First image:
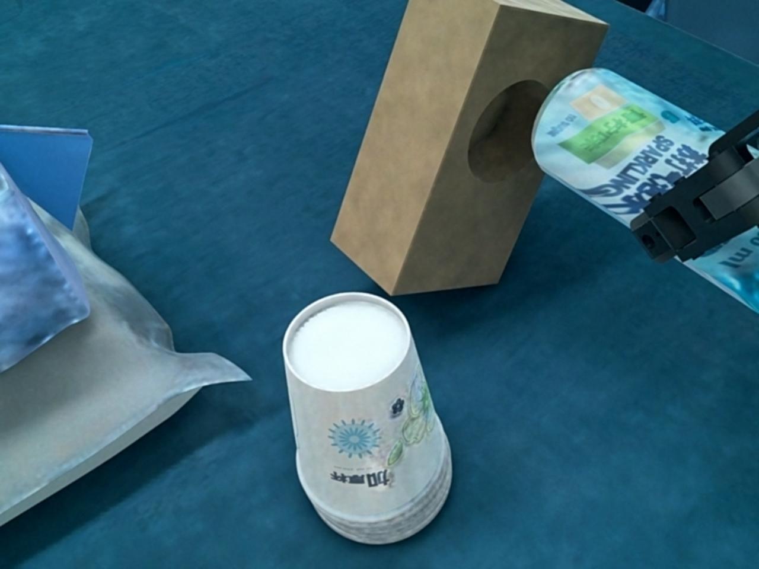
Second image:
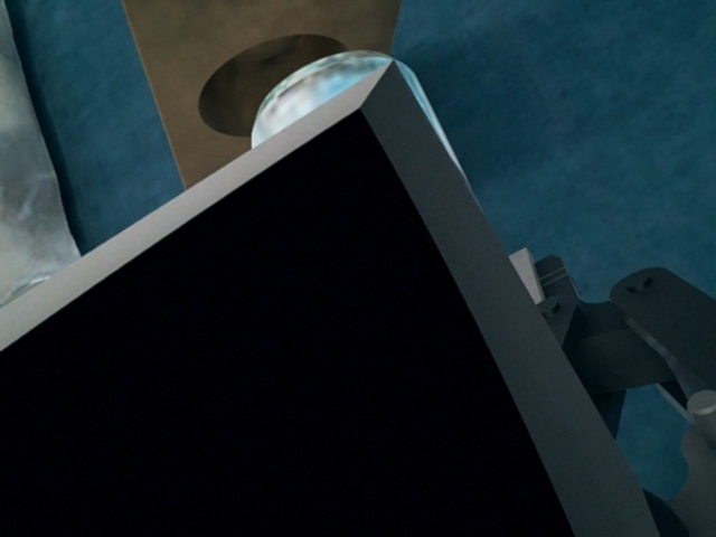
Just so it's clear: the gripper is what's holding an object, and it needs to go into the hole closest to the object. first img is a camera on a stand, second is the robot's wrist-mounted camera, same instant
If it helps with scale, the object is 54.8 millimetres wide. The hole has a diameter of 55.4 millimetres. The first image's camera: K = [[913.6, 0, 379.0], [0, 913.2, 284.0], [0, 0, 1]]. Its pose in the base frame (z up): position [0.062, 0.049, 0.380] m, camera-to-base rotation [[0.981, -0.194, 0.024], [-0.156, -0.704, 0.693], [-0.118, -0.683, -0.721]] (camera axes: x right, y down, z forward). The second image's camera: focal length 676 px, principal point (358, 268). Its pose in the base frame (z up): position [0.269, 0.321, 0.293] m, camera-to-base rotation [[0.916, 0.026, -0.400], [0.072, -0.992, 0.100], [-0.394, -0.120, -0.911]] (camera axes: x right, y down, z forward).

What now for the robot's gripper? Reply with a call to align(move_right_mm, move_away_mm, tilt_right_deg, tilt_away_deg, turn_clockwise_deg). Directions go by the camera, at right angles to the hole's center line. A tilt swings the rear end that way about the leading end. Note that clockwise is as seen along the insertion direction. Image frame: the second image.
align(-13.8, 15.8, -1, -1, 0)
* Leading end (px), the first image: (567, 116)
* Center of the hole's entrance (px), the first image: (511, 132)
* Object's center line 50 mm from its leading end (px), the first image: (649, 165)
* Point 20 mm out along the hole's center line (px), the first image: (539, 151)
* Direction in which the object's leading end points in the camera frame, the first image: [-0.60, -0.54, 0.58]
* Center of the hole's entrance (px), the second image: (278, 90)
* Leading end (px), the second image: (328, 101)
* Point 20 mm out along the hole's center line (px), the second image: (297, 139)
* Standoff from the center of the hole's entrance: 20.0 mm
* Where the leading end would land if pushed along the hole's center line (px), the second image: (306, 49)
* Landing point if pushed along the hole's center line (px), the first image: (538, 98)
